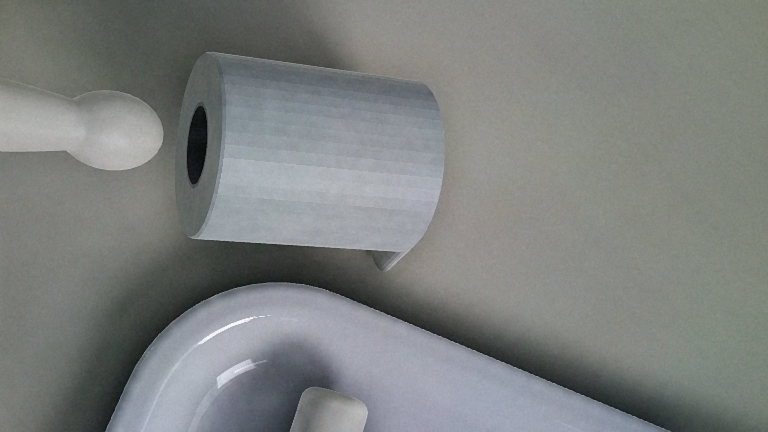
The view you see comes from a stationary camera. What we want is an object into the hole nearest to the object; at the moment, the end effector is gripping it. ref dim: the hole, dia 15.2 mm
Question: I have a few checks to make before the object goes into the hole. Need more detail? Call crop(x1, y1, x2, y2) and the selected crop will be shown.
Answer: crop(0, 0, 380, 380)
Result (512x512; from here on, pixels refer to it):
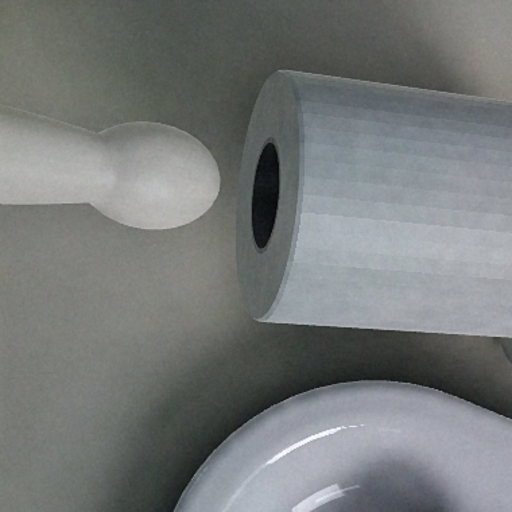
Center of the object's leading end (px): (215, 185)
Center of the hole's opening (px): (265, 195)
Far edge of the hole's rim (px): (252, 194)
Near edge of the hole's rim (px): (278, 197)
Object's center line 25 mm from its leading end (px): (39, 160)
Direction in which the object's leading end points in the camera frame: [0.75, 0.07, 0.65]
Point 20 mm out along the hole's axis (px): (121, 181)
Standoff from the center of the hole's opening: 7.8 mm
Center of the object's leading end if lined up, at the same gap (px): (210, 190)
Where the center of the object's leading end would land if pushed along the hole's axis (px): (270, 190)
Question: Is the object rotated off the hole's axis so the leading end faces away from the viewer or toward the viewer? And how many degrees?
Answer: Away, 17°
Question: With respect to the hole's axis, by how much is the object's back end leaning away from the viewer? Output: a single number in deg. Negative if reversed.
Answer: -17
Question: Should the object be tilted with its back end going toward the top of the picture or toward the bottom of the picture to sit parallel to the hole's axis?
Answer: Down
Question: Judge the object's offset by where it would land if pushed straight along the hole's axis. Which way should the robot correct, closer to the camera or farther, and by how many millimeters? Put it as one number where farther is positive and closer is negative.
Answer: +2.7 mm
